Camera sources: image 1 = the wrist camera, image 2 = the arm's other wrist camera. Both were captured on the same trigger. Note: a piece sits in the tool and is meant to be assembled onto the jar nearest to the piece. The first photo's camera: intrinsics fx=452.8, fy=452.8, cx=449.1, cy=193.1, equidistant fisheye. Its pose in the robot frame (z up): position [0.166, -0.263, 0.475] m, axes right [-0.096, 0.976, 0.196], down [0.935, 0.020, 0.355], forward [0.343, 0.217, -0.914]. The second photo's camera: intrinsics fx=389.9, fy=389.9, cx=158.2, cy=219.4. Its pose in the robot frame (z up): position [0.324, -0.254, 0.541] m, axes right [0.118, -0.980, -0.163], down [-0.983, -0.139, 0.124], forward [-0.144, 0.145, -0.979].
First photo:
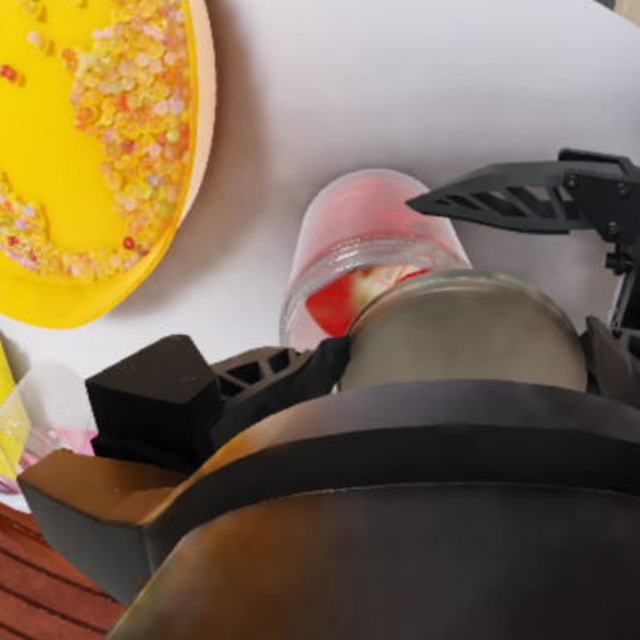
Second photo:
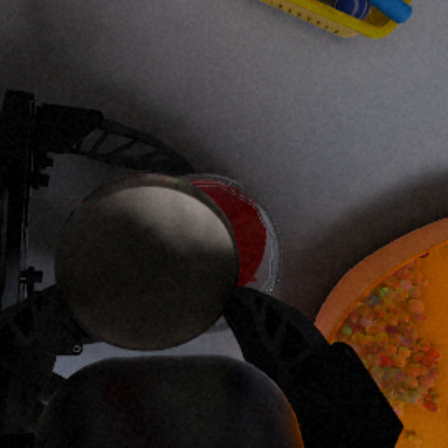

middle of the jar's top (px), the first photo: [389, 353]
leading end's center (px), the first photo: [461, 381]
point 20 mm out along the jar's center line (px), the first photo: [395, 391]
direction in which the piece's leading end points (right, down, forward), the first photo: [0.02, -0.21, 0.98]
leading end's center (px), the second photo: [147, 263]
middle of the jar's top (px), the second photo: [199, 257]
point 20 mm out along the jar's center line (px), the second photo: [196, 267]
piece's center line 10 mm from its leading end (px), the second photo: [148, 272]
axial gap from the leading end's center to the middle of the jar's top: 19.3 mm
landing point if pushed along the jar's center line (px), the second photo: [154, 255]
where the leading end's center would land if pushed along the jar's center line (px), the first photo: [450, 346]

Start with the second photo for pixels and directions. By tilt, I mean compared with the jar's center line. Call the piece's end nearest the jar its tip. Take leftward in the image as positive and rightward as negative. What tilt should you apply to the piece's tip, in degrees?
-12.3°

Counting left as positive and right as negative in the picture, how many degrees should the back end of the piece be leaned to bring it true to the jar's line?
12.3°

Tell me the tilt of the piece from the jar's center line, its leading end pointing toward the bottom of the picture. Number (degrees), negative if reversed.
-9.4

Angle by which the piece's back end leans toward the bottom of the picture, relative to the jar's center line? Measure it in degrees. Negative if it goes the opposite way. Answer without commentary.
+9.4

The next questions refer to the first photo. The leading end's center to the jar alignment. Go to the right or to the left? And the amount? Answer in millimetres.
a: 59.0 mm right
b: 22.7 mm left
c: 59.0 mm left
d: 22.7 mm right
b

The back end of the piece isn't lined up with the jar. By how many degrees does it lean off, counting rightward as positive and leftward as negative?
-11.2°

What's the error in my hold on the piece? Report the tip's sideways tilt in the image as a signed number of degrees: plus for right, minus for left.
11.2°

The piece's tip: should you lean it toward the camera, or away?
toward

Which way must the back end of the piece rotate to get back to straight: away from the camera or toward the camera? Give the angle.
Away from the camera, 10.9°
